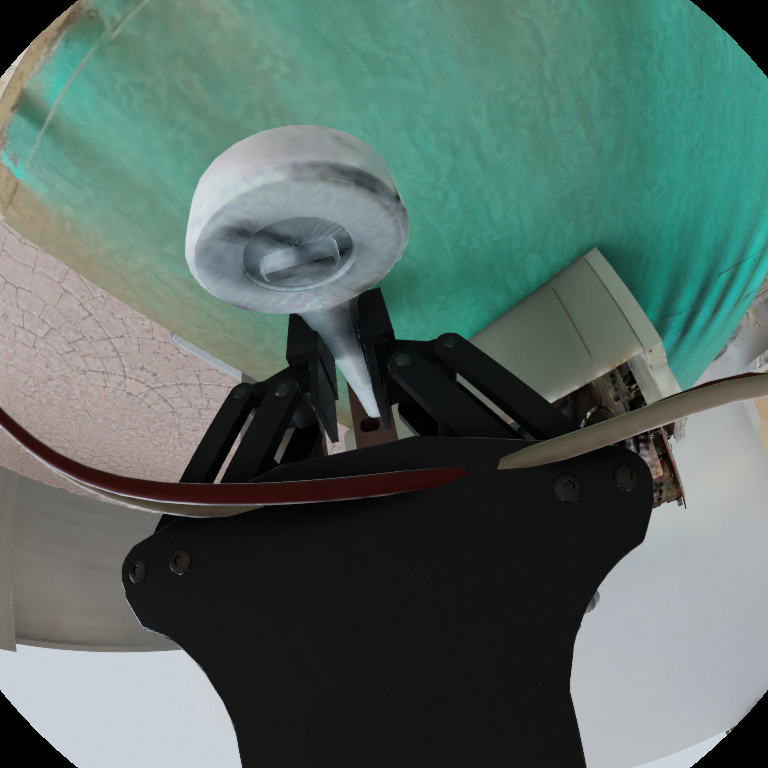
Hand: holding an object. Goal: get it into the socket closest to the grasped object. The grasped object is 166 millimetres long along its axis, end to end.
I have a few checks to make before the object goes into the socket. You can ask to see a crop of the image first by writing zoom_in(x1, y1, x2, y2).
zoom_in(330, 360, 430, 460)
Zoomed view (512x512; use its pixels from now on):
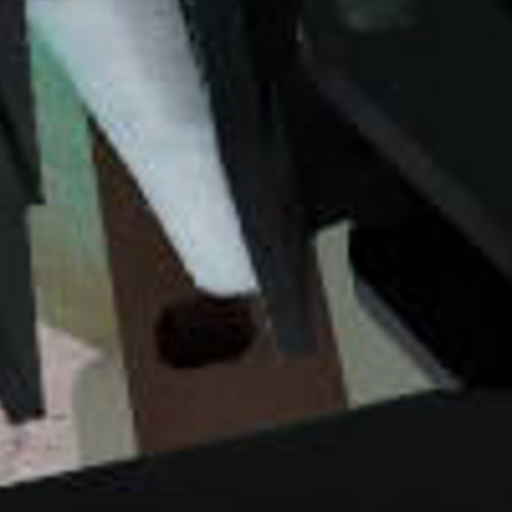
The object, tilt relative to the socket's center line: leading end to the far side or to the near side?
Far side
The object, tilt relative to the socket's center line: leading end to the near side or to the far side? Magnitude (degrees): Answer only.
Far side, 14 degrees
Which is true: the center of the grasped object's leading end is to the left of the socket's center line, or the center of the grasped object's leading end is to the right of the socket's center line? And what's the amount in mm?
Right, 6.6 mm
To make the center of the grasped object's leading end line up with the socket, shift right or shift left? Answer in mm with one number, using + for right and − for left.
-6.6
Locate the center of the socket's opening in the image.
(203, 330)
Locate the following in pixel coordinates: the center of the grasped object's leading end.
(241, 263)
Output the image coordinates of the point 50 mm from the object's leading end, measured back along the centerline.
(189, 149)
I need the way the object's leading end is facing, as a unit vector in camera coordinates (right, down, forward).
[0.07, 0.27, 0.96]
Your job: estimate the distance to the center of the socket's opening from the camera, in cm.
20.4 cm
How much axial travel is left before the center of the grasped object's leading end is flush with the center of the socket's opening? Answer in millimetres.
13.1 mm
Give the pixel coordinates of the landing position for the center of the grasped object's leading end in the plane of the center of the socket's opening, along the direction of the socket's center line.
(255, 311)
